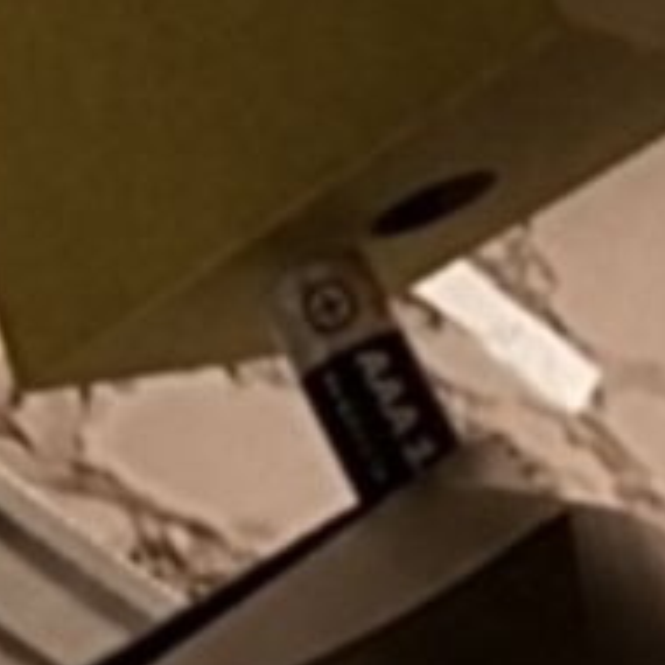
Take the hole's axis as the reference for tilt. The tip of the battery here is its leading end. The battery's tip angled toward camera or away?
away

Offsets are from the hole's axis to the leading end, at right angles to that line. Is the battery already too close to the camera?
Yes

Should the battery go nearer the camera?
No

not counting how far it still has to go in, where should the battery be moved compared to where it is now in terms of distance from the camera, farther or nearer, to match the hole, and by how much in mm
farther, 7 mm

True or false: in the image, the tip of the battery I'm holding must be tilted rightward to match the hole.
True

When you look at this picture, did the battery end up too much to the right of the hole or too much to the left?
left

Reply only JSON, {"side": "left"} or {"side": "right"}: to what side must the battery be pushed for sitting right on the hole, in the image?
{"side": "right"}
